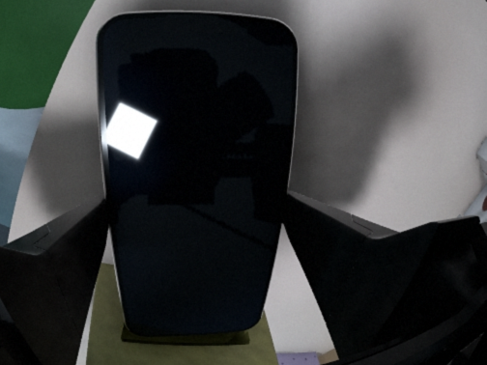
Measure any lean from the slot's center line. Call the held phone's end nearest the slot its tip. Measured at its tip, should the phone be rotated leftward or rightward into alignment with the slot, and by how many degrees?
Leftward, 14°
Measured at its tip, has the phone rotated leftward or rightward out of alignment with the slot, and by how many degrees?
Rightward, 14°
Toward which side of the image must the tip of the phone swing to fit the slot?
Left
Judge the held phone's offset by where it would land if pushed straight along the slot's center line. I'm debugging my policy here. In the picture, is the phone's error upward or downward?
Downward
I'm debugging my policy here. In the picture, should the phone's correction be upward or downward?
Upward
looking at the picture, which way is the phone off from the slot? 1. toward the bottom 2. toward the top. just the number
1
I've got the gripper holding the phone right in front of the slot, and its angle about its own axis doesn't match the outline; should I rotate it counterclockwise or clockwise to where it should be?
Rotate it 3° counterclockwise.
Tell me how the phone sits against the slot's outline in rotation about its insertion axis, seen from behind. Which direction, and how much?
Clockwise, 3 degrees
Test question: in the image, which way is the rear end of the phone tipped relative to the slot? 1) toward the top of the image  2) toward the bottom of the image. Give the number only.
1
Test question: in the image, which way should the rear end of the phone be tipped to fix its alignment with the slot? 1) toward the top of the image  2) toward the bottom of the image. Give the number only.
2
